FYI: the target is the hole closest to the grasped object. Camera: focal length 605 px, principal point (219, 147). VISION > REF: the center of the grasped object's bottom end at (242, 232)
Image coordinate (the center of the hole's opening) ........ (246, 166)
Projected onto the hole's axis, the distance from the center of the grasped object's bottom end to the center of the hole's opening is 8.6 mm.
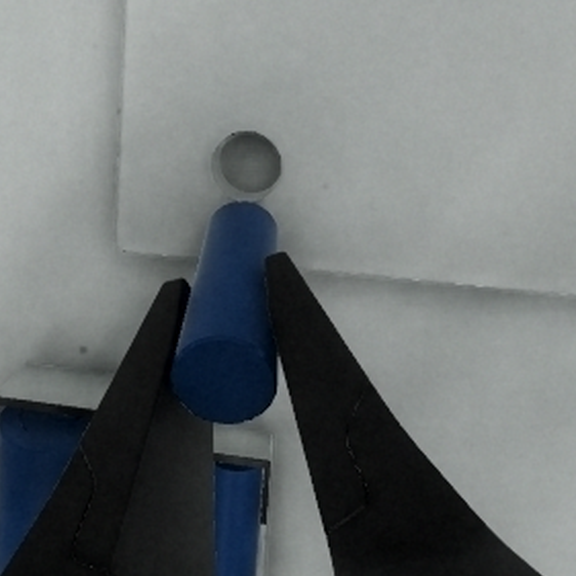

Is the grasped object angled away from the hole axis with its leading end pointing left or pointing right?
left
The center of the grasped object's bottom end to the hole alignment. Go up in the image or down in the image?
up
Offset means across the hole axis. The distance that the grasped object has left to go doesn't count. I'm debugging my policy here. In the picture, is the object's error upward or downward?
Downward
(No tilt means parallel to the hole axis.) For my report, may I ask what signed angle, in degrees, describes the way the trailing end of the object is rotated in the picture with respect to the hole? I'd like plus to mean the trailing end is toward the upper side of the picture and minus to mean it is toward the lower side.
-14°
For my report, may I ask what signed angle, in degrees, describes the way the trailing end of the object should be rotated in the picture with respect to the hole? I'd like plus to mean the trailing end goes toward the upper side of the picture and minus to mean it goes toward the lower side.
+14°
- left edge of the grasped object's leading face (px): (207, 232)
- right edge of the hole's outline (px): (281, 166)
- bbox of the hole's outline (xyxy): [211, 131, 281, 200]
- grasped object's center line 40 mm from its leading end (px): (227, 341)
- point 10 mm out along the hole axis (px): (241, 170)
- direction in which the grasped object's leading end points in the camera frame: [0.10, -0.31, 0.94]
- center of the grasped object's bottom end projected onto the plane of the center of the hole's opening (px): (246, 225)
